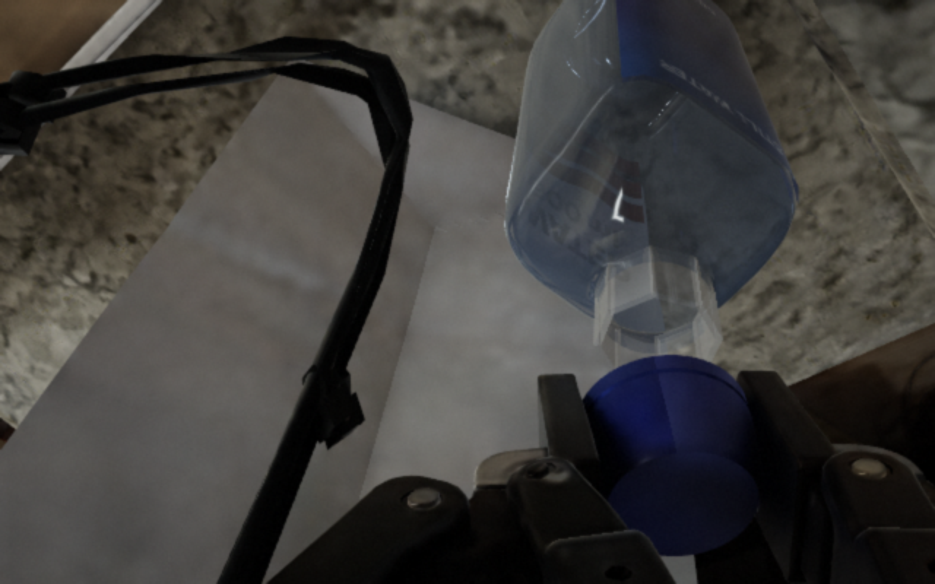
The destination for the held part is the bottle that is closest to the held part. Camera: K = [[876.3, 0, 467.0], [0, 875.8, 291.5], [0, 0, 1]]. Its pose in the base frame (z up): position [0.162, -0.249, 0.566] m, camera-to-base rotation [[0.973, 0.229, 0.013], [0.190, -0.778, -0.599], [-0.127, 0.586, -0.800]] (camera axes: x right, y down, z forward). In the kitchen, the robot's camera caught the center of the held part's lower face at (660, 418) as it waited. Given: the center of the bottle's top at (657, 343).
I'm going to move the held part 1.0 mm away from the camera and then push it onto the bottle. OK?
No. Swing the held part's tail end 7° left, pivoting on its leading end. Then make that move, and push it straight on.
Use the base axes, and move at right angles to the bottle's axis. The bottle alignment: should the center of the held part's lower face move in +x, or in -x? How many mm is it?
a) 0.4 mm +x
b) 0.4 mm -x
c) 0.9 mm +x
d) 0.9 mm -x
c
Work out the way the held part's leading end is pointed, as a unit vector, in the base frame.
[-0.10, -0.06, -0.99]
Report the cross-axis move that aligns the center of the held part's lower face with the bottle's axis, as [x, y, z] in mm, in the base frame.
[0.9, -0.7, 0.0]
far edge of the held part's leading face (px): (664, 477)
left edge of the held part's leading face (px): (575, 428)
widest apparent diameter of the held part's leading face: 173 px
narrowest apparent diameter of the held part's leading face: 125 px
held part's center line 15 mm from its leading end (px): (674, 477)
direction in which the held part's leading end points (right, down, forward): [0.01, -0.56, 0.83]
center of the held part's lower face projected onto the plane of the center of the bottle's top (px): (654, 339)
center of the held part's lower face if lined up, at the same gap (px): (663, 422)
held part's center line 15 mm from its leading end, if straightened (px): (664, 479)
